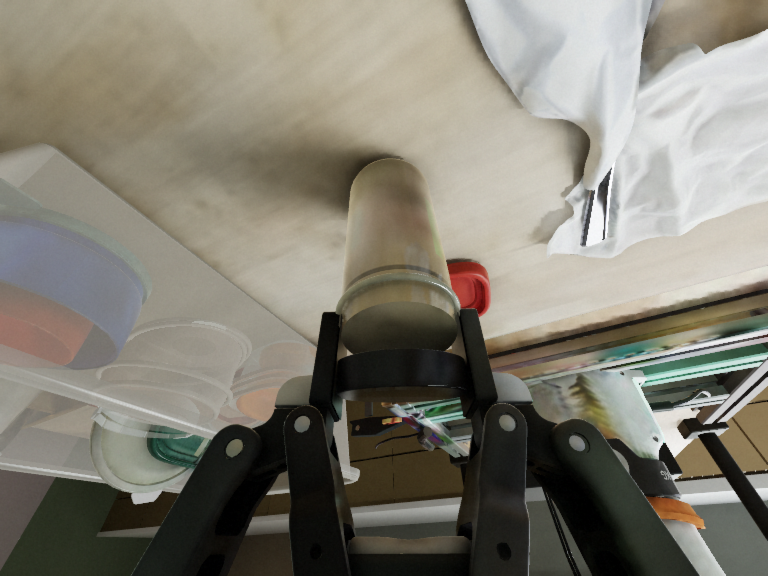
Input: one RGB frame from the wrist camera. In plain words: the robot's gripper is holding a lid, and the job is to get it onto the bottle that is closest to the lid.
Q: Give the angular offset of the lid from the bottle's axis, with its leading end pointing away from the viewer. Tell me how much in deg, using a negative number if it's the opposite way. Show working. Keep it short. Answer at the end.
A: Leading end at (399, 365)
10 mm back along its center line: (400, 391)
If it were straight, that would be at (401, 389)
The difference has a component of 2.8 px away from the viewer
At about 1.08 px/mm, that's 2.8 / 1.08 = 2.6 mm
Its back end leans asin(2.6 / 10) = 15° that way, so its leading end points toward the viewer
Answer: -15
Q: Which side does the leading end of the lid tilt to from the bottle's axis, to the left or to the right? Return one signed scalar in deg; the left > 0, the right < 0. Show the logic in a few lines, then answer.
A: Leading end at (399, 365)
10 mm back along its center line: (400, 391)
If it were straight, that would be at (401, 389)
The difference has a component of 0.8 px to the left
At about 2.68 px/mm, that's 0.8 / 2.68 = 0.3 mm
Its back end leans asin(0.3 / 10) = 2° that way, so its leading end points to the right
Answer: -2
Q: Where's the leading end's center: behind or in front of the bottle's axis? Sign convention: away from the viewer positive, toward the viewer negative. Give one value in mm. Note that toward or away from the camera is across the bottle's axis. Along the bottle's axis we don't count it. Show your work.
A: Leading end at (399, 365), bottle at (399, 337)
Gap along the axis ≈ 7.4 mm
Pushed straight on, it lands at (398, 348)
Its miss has a component of 10.6 px away from the viewer
Scale that way ≈ 1.31 px/mm
Offset = 10.6 / 1.31 = 8.1 mm
Answer: 8.1
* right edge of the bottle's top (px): (457, 334)
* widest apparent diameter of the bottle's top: 116 px
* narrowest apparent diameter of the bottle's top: 63 px
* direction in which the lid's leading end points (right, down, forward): [-0.01, -0.90, 0.44]
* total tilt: 15 degrees
